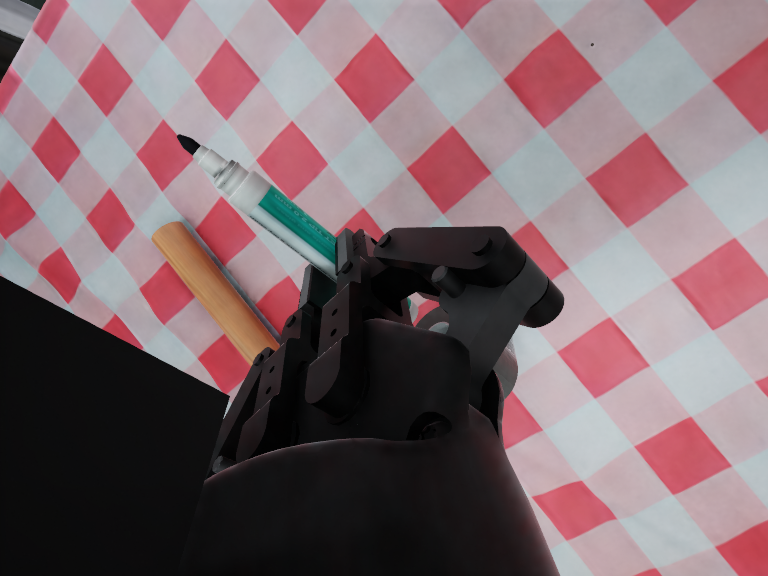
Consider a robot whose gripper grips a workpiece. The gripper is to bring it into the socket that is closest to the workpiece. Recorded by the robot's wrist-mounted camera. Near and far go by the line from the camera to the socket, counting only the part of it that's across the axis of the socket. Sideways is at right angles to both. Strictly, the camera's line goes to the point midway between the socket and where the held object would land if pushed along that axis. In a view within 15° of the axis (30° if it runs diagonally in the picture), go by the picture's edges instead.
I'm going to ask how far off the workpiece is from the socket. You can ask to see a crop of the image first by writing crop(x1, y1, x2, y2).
crop(390, 270, 490, 370)
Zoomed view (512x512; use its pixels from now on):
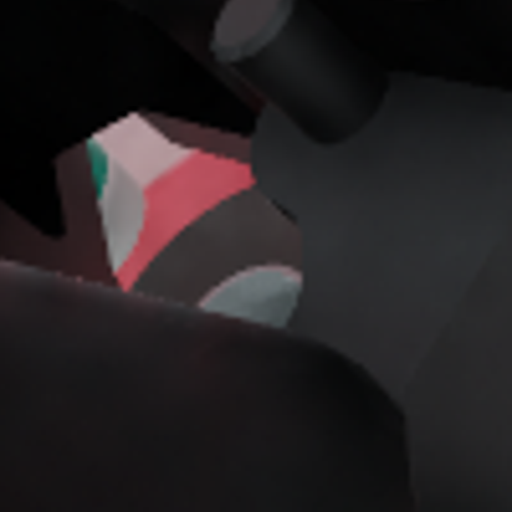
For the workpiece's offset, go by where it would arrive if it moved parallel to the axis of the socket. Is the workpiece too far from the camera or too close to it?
Too far from the camera, by 1.8 mm.
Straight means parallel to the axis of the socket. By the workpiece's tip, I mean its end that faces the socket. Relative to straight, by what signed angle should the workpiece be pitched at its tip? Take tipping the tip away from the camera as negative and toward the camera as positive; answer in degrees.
-3.7°
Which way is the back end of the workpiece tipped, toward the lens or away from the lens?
Away from the lens
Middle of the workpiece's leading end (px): [93, 242]
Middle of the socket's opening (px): [241, 344]
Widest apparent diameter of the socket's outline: 167 px
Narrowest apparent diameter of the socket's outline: 110 px
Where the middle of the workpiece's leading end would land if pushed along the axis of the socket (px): [223, 348]
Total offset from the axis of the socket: 2.4 mm
